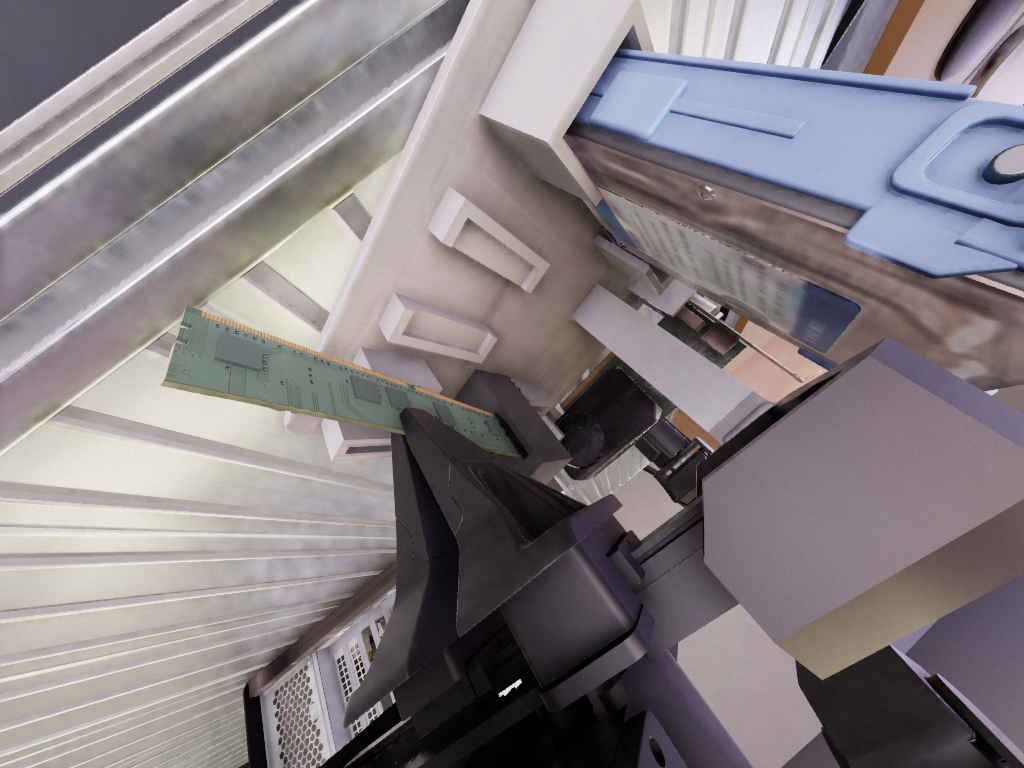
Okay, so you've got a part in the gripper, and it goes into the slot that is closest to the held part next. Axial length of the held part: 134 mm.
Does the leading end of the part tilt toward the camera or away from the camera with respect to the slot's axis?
Away
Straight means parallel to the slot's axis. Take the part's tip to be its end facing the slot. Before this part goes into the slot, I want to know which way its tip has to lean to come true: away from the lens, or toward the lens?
Toward the lens
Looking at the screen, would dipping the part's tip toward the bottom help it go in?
No
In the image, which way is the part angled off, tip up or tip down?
Tip down
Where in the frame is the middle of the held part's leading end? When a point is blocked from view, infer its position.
[506, 434]
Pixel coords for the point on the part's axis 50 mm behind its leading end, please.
[440, 415]
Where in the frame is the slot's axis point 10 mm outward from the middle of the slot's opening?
[498, 434]
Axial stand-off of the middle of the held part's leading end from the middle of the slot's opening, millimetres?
2.2 mm
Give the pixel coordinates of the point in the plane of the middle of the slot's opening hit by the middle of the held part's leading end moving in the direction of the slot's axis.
[509, 434]
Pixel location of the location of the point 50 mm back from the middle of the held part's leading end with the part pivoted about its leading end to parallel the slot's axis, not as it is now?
[435, 436]
